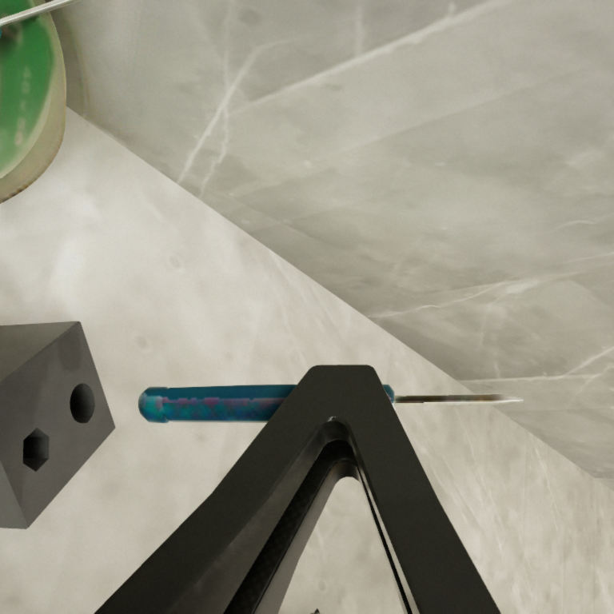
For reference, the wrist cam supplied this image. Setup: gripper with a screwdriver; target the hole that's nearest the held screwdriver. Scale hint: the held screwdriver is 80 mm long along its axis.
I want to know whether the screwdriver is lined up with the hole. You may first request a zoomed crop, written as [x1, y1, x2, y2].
[50, 230, 350, 530]
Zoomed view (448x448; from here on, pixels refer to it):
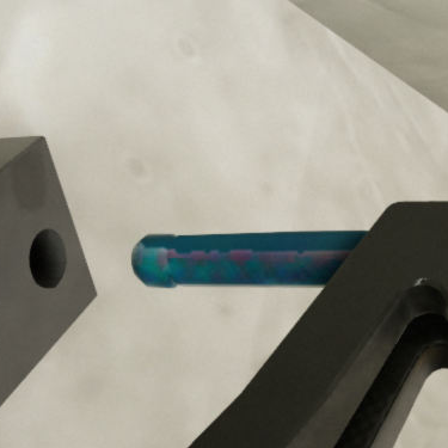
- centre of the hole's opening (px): (48, 259)
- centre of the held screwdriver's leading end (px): (136, 260)
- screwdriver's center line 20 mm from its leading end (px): (266, 258)
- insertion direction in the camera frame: [-0.96, 0.06, 0.29]
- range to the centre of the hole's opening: 15.9 cm
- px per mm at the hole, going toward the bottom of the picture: 6.7
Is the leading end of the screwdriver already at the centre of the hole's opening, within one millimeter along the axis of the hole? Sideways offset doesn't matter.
no
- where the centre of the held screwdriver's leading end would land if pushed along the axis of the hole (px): (47, 261)
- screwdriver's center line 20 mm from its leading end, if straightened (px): (261, 258)
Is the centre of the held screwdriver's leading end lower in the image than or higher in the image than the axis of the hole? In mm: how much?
0 mm
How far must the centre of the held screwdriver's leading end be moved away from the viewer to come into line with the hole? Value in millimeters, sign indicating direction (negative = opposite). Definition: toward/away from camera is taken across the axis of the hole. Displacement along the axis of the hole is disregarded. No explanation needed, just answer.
0
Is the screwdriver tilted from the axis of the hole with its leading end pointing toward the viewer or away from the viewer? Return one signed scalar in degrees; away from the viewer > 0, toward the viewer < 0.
-5
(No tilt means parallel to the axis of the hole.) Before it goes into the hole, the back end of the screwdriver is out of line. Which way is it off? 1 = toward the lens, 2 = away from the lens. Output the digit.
2
